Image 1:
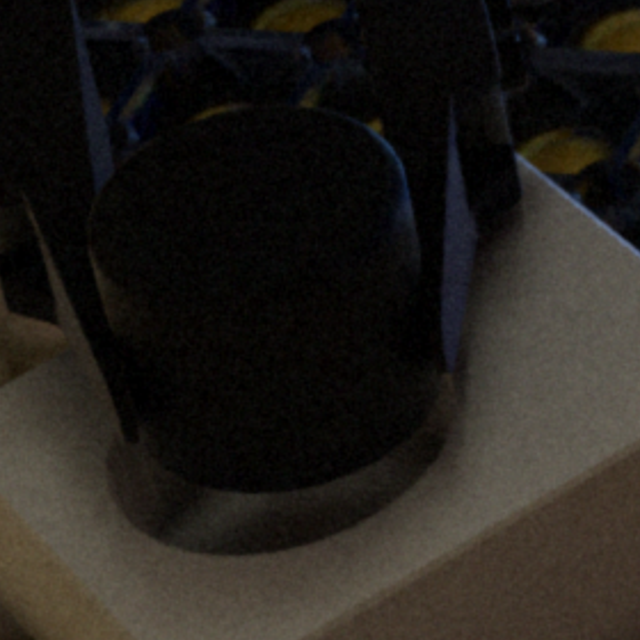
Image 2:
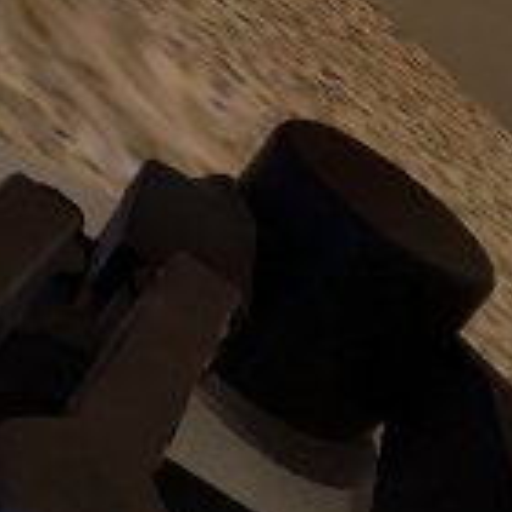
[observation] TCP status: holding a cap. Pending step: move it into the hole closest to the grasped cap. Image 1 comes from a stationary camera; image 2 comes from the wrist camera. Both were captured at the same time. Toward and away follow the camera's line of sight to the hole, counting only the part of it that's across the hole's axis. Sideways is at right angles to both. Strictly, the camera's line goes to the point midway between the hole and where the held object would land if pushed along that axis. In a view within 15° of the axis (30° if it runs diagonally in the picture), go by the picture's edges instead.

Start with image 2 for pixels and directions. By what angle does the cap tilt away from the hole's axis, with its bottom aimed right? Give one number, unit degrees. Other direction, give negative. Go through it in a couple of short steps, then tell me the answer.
Bottom at (270, 351)
20 mm back along its center line: (371, 224)
If it were straight, that would be at (380, 231)
The difference has a component of 11.0 px left
At about 8.75 px/mm, that's 11.0 / 8.75 = 1.3 mm
Its back end leans asin(1.3 / 20) = 4° that way, so its bottom points right
=> 4

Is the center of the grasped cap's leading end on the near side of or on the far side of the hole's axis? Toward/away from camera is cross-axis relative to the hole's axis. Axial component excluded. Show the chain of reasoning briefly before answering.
Image 2: bottom at (270, 351), hole at (264, 378)
Image 1: bottom at (289, 388), hole at (280, 431)
Let g be the gap along the axis, d the offset away from image 2's camera, and s the offset to the right in image 2
s ≈ -1.6 mm
In image 2 it looks 2.8 mm out along the axis: 0.92 g + 0.38 d = 2.8
In image 1 it looks 3.7 mm out along the axis: 0.78 g - 0.58 d + 0.22 s = 3.7
Solving: g = 3.8 mm, d = -1.9 mm
=> Near side

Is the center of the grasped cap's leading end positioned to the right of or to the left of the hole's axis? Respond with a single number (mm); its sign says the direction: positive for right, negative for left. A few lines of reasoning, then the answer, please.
Bottom at (270, 351), hole at (264, 378)
Gap along the axis ≈ 3.8 mm
Pushed straight in, it lands at (250, 373)
Its miss has a component of 13.5 px left
Scale that way ≈ 8.29 px/mm
Offset = 13.5 / 8.29 = 1.6 mm
=> -1.6

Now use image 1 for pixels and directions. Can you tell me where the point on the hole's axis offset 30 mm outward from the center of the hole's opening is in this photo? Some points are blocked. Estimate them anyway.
(202, 195)

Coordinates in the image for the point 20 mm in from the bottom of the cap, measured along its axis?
(251, 230)

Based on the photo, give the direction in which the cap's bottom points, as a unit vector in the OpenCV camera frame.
[0.17, 0.74, 0.65]

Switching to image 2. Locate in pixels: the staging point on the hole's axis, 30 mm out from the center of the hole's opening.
(429, 199)

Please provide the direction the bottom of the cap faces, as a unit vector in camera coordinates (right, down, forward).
[-0.56, 0.74, 0.37]

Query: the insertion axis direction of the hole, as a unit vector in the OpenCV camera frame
[-0.61, 0.70, 0.36]

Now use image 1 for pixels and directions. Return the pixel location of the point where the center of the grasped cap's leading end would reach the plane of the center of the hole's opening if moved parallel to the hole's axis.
(298, 417)

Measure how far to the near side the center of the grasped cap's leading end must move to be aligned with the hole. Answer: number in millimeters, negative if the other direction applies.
1.2

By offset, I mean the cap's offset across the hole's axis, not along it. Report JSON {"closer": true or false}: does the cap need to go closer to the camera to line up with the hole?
{"closer": true}
